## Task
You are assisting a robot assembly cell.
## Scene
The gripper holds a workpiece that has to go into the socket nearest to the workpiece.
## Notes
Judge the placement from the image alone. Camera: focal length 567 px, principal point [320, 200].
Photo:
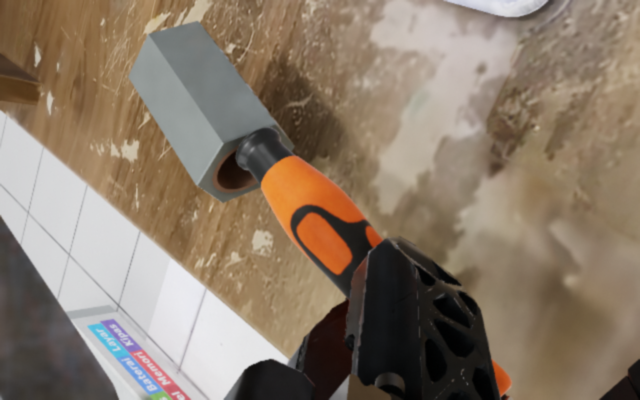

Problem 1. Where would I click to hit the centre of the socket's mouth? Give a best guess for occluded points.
[248, 165]

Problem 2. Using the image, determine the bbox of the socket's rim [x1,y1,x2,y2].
[217, 140, 277, 189]

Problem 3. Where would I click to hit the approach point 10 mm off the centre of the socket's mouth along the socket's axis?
[263, 187]

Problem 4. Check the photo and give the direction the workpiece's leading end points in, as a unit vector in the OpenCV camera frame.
[-0.61, -0.68, 0.40]

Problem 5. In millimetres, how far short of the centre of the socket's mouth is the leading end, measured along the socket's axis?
3.0 mm

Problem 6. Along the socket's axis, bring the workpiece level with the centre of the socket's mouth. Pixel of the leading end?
[249, 137]

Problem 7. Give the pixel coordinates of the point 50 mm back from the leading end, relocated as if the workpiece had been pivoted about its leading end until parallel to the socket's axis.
[345, 270]

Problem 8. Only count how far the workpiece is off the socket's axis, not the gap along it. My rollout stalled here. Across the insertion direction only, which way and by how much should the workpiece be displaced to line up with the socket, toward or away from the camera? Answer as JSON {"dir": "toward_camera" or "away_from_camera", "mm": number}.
{"dir": "away_from_camera", "mm": 13.1}

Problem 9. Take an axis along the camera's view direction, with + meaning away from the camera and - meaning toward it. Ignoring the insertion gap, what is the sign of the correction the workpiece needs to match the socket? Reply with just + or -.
+

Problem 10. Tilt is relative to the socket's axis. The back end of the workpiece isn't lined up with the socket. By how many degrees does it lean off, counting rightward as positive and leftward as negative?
+5.1°

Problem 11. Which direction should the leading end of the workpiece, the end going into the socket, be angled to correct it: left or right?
right

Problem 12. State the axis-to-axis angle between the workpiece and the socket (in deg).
5.2°
